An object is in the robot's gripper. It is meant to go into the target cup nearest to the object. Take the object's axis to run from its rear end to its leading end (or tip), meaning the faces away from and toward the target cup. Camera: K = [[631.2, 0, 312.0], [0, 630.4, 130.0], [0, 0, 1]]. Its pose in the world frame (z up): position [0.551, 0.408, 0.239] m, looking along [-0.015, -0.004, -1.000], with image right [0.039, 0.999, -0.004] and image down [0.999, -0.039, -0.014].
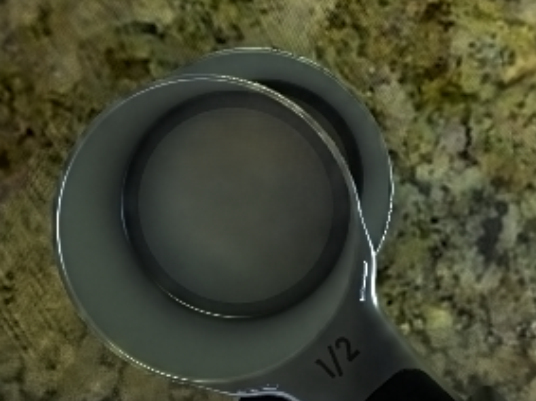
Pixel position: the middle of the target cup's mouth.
[251, 188]
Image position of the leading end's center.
[234, 205]
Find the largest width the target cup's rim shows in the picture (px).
275
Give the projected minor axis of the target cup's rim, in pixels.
270
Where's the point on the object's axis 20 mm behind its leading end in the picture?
[218, 220]
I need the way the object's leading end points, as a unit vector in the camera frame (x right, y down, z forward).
[0.09, -0.06, 0.99]
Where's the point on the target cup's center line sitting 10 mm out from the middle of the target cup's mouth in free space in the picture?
[247, 190]
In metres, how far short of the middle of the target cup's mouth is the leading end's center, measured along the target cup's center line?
Unclear when looking along the axis: roughly 0.0040 to 0.0250 m. A side view would help.
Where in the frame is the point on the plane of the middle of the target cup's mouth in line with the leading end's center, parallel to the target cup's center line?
[241, 200]
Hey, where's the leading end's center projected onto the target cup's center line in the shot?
[245, 192]
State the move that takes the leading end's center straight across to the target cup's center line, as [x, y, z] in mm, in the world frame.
[-3.7, 3.2, 0.0]
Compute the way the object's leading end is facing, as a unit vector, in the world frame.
[-0.07, 0.09, -0.99]
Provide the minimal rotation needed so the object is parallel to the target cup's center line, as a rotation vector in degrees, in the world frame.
[-5, -4, 0]
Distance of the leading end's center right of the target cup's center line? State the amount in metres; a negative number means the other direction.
-0.0030
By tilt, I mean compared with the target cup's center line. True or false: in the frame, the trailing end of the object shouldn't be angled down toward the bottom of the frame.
True
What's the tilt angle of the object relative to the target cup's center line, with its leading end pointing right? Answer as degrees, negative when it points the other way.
5
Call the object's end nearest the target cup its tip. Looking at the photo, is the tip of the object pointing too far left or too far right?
It's pointing too far right.
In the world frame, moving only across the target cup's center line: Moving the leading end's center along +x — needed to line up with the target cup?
No
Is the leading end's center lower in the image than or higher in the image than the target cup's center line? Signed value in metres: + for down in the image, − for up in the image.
0.0038
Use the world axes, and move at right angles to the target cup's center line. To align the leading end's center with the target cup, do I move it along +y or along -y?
+y
